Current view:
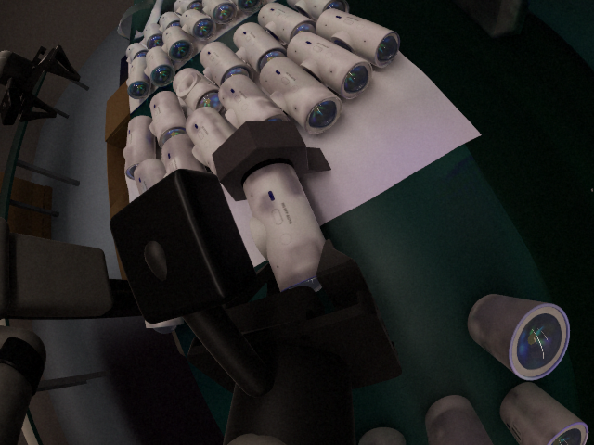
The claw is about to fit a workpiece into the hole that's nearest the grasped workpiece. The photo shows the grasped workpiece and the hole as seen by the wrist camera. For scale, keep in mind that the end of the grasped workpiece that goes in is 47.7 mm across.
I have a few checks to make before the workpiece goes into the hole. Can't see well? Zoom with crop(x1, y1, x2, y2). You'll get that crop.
crop(160, 100, 400, 340)
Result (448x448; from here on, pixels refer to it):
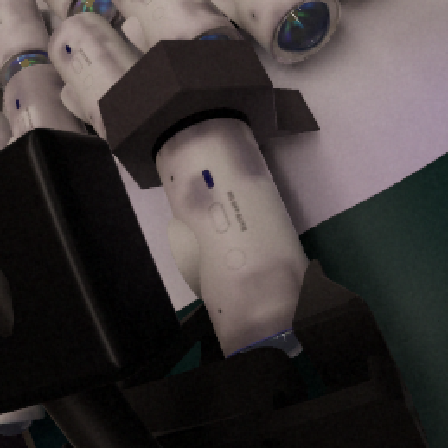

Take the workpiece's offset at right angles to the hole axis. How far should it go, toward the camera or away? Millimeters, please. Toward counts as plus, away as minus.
+4.2 mm

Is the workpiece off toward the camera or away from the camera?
away from the camera

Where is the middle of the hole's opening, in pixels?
(201, 141)

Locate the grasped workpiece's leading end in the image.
(203, 147)

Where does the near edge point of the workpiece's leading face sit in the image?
(193, 122)

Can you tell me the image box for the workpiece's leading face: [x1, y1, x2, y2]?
[155, 116, 249, 174]

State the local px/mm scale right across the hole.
2.1

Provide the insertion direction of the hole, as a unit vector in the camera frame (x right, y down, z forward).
[-0.37, -0.87, 0.32]

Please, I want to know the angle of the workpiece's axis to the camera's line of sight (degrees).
62°

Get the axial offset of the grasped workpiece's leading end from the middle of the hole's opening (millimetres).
0.8 mm

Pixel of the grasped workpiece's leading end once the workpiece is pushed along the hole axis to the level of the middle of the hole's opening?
(202, 145)

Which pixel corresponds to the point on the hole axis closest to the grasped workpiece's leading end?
(202, 142)

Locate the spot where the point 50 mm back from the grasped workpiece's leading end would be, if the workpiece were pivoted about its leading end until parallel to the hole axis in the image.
(241, 240)

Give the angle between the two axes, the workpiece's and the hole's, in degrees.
1°
